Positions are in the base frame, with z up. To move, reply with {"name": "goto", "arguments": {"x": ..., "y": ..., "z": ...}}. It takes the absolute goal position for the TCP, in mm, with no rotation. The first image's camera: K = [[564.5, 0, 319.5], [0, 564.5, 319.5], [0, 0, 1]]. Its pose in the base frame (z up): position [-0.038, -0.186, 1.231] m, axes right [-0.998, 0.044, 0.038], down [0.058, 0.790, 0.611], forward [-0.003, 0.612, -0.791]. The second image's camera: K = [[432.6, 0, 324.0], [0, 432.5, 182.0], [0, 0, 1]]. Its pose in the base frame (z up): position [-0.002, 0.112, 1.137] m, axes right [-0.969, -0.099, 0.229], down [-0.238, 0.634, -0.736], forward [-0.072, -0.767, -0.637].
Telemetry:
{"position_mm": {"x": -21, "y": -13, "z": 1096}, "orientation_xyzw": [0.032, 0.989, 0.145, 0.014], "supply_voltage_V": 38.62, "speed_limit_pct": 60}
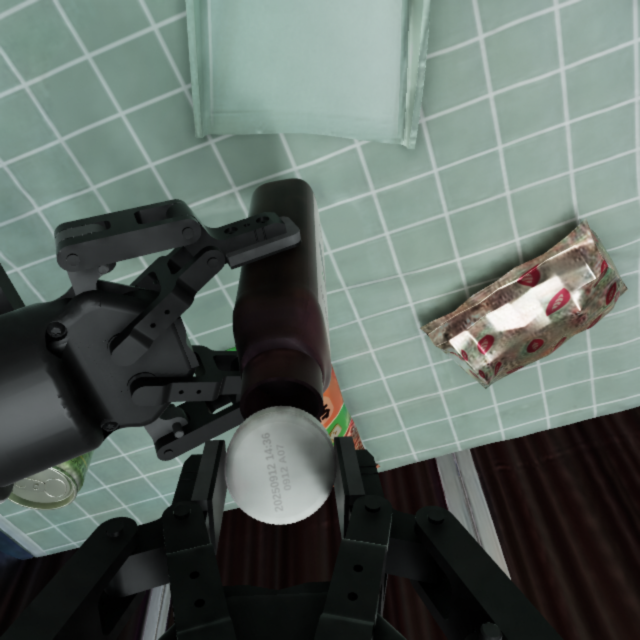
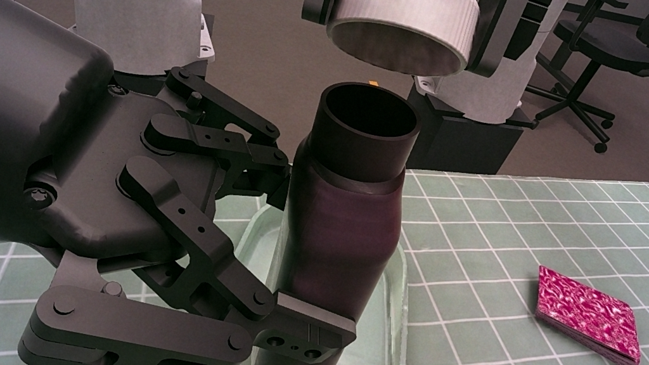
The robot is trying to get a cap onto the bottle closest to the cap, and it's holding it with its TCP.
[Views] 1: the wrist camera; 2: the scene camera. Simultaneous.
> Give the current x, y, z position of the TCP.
{"x": -21, "y": -13, "z": 1096}
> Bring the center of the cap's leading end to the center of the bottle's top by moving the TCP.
{"name": "goto", "arguments": {"x": -21, "y": -18, "z": 1074}}
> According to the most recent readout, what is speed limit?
60%
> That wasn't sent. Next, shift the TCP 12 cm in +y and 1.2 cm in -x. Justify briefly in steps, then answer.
Now at {"x": -21, "y": -13, "z": 1096}
Move by {"x": -12, "y": 120, "z": 0}
x: -21 - 12 = -33
y: -13 + 120 = 107
z: 1096 + 0 = 1096
So: {"name": "goto", "arguments": {"x": -33, "y": 107, "z": 1096}}
